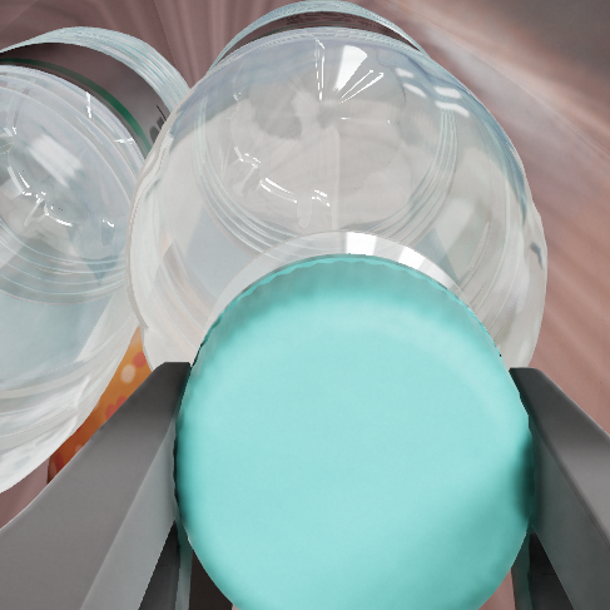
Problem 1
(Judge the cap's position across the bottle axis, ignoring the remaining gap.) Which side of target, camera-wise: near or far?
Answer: Near.

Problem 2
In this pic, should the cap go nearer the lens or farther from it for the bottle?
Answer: Farther

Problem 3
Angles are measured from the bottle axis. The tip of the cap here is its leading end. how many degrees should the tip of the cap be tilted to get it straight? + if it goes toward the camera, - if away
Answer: +4.9°

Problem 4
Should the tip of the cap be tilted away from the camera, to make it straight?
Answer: No

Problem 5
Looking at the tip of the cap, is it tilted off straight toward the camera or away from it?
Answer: Away
